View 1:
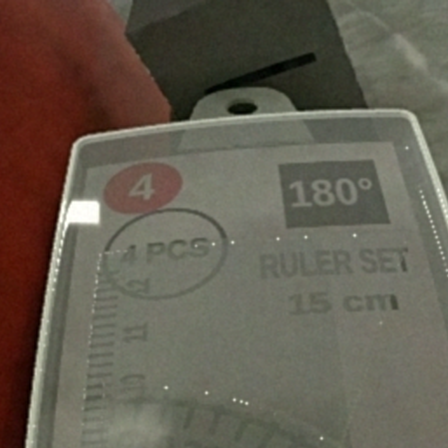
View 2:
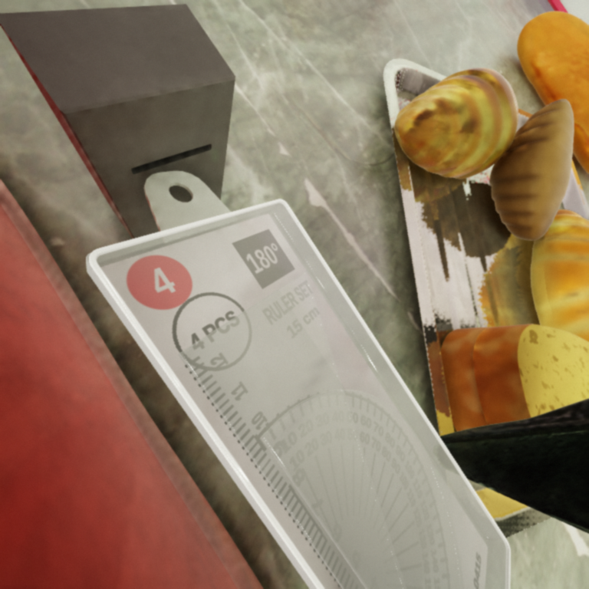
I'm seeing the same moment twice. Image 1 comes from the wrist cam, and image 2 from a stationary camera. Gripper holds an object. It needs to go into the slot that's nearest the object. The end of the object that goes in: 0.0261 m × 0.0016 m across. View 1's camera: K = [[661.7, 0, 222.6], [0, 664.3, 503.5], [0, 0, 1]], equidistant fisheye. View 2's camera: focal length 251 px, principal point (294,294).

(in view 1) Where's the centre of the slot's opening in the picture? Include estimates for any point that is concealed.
(259,74)
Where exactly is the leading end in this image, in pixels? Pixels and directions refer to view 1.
(241,90)
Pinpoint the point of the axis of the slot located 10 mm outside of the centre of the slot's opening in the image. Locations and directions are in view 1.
(261,95)
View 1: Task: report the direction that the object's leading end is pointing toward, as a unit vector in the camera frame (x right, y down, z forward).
[-0.02, -0.93, 0.38]
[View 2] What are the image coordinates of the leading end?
(166,172)
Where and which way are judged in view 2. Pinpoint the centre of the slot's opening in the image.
(174,158)
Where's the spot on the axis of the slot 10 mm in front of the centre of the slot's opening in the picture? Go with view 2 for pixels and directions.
(191,183)
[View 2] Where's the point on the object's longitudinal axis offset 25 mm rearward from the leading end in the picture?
(210,237)
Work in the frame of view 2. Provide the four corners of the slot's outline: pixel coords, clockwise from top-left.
(130,168), (211,143), (211,149), (133,174)
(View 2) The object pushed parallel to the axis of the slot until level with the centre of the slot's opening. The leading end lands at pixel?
(160,163)
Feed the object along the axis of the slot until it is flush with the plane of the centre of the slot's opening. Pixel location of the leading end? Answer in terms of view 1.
(241,83)
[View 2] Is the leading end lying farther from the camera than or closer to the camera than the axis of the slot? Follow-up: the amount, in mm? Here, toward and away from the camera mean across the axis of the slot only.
0.9 mm closer
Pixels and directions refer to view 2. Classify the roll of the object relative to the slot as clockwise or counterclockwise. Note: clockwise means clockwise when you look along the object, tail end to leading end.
clockwise
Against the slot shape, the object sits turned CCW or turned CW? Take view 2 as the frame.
CW
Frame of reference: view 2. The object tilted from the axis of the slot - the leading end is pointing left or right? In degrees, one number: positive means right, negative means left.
0.9
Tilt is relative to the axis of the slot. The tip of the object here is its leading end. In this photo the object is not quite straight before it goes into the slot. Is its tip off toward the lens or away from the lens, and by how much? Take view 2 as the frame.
Toward the lens, 1.7°
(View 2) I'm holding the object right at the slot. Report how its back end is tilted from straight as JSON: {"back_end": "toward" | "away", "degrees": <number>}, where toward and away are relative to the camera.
{"back_end": "away", "degrees": 1.7}
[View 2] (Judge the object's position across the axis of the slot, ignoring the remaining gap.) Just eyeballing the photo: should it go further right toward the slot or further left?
It should go further right.
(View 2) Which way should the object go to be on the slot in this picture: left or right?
right
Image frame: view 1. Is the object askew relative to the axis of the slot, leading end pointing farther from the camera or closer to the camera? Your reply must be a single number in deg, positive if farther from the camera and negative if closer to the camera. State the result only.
-2.0
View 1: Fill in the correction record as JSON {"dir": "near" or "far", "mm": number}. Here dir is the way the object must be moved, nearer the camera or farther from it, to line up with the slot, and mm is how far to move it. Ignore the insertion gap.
{"dir": "near", "mm": 2.0}
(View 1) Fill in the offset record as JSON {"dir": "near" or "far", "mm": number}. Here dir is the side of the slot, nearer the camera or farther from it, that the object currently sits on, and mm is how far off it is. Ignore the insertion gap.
{"dir": "far", "mm": 2.0}
